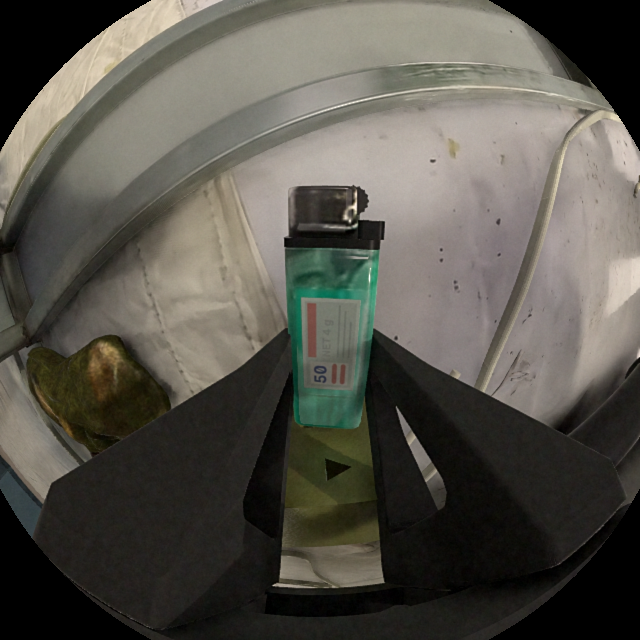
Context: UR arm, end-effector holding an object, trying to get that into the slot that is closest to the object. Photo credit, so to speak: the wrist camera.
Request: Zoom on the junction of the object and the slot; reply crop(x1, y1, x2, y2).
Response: crop(210, 220, 540, 550)
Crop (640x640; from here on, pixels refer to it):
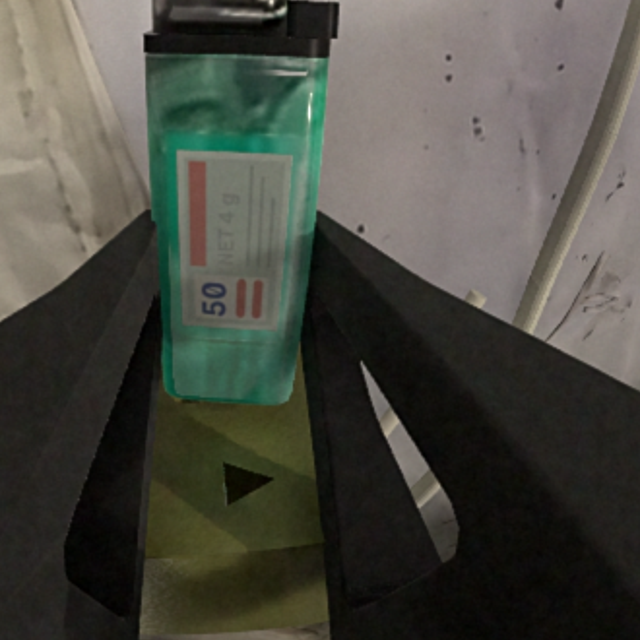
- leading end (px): [228, 384]
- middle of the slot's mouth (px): [231, 381]
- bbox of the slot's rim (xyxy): [170, 360, 293, 402]
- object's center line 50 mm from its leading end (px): [235, 141]
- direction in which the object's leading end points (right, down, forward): [0.00, 0.91, 0.41]
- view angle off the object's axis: 43°
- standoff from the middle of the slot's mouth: 4.8 mm
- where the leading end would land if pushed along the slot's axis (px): [229, 402]

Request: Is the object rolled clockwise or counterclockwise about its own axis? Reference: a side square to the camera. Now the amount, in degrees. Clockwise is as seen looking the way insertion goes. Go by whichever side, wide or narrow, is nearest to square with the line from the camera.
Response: clockwise, 3°

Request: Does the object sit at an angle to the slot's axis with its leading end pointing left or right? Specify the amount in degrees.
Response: left, 4°

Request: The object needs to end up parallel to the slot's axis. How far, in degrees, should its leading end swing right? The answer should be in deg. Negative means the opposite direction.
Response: +4

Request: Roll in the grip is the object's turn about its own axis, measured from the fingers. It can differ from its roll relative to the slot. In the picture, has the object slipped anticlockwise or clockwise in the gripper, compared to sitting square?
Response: clockwise

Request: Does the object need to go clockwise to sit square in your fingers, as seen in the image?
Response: No

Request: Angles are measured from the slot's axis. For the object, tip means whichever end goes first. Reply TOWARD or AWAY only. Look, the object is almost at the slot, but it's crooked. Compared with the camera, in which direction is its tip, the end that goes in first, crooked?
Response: AWAY

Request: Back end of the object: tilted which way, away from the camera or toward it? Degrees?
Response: Toward the camera, 6°

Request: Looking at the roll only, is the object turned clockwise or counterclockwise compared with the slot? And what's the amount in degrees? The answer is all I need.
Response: clockwise, 8°

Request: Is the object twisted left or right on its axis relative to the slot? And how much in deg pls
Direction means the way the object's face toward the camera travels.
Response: left, 8°

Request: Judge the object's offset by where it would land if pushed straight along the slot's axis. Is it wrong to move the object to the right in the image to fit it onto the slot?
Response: No

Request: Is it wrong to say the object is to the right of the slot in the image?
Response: Yes

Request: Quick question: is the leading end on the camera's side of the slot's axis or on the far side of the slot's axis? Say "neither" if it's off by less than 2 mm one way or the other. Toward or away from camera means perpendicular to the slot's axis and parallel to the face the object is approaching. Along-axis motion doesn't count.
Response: camera's side
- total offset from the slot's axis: 6.6 mm
